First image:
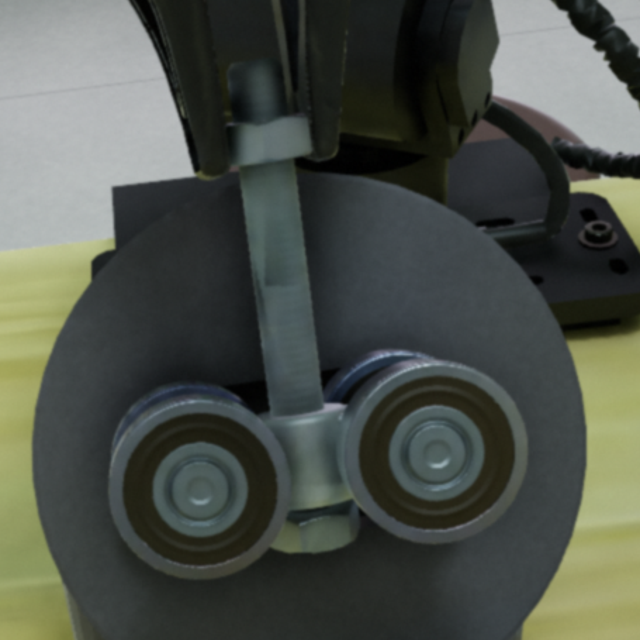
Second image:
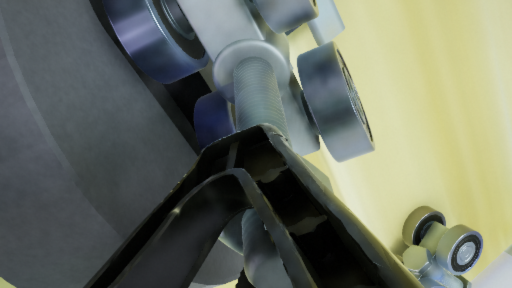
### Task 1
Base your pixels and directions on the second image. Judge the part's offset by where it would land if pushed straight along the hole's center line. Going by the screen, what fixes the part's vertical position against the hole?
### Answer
Bring it higher
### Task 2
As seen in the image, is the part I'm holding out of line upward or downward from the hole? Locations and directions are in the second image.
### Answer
downward
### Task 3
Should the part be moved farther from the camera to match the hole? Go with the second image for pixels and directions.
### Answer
Yes
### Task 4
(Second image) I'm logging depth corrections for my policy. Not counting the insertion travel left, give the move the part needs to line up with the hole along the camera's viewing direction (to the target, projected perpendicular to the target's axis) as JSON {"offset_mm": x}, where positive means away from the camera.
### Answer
{"offset_mm": 1.9}
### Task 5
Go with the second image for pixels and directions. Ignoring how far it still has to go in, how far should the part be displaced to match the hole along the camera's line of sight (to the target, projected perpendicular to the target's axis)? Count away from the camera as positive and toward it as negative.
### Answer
+1.9 mm
